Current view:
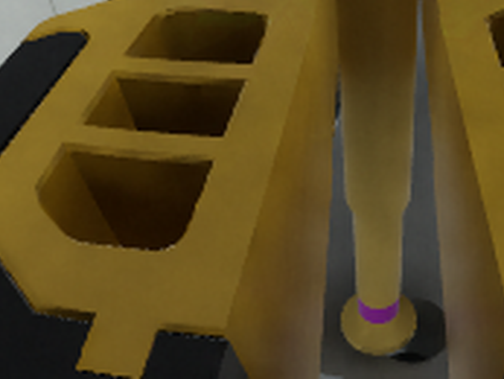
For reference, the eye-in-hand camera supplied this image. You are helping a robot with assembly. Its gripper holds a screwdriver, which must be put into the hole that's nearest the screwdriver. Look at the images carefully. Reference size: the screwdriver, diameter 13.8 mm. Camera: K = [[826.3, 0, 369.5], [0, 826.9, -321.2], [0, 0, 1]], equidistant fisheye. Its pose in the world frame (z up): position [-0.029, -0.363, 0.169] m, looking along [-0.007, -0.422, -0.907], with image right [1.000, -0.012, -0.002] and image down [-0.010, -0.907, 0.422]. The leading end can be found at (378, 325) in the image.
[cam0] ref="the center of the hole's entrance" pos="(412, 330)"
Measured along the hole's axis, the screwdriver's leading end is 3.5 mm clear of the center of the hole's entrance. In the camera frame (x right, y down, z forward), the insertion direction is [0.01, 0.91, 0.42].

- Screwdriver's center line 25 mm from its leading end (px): (378, 268)
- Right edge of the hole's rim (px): (450, 330)
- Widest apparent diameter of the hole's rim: 78 px
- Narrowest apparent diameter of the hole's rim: 65 px
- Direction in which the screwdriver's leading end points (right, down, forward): [0.01, 0.94, 0.35]
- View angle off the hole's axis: 20°
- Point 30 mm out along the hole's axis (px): (416, 272)
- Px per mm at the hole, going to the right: 5.2
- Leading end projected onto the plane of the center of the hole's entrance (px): (378, 331)
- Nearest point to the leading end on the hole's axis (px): (412, 324)
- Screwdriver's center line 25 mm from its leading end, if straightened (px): (378, 278)
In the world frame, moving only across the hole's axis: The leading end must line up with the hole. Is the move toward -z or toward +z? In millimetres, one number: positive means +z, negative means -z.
-0.2
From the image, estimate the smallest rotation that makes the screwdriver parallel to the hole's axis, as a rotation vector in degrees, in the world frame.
[4, 0, 0]
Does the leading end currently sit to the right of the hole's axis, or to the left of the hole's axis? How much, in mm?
6.4 mm left
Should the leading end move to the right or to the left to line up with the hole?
Right
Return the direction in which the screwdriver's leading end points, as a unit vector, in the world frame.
[0.00, -1.00, 0.08]
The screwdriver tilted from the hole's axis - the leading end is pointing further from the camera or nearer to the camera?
Nearer
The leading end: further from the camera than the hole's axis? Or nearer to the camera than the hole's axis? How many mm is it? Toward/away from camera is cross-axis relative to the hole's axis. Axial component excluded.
0.5 mm nearer
